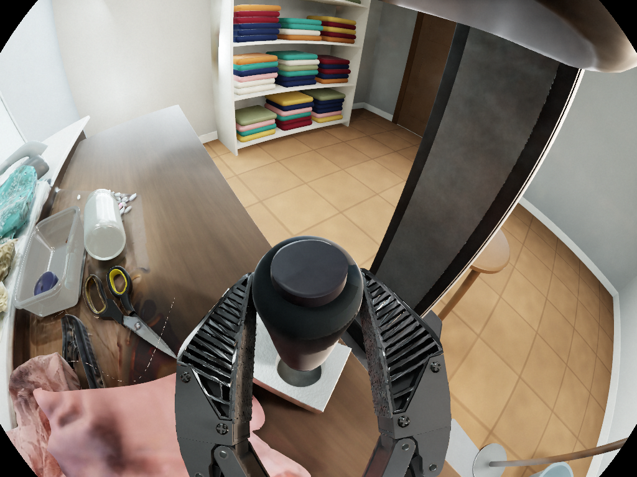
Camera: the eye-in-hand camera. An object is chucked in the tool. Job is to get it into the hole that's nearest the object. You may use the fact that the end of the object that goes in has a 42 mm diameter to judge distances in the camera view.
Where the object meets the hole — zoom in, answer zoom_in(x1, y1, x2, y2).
zoom_in(220, 210, 420, 410)
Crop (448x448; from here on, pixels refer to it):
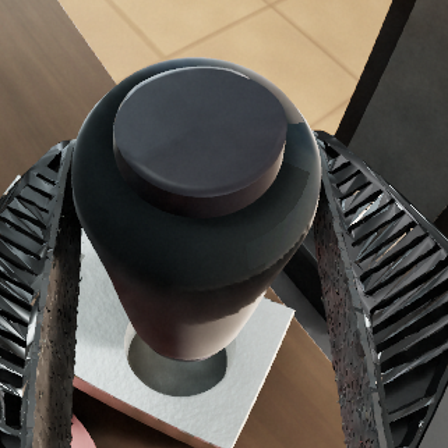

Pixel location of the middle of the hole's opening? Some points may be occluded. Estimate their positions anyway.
[180, 343]

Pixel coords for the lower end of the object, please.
[186, 315]

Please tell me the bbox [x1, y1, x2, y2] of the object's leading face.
[136, 269, 236, 362]

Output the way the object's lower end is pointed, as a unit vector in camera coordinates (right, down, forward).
[-0.07, 0.64, 0.77]

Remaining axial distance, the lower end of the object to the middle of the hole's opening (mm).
Unclear from nearly end-on: about 0 to 17 mm. A side view would help.

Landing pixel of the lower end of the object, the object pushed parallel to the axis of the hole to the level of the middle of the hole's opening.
[185, 322]

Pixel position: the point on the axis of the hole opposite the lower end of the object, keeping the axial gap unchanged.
[181, 337]

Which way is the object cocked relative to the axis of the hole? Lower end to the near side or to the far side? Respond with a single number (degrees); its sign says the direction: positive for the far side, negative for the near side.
3

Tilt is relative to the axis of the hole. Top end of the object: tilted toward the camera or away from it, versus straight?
Toward

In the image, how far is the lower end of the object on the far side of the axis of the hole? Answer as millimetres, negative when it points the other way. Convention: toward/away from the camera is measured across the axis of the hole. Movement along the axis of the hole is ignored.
9.1

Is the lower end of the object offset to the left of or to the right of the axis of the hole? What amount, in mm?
0.4 mm right

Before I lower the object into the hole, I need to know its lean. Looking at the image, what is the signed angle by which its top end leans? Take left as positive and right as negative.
2°

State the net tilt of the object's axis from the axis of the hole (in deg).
3
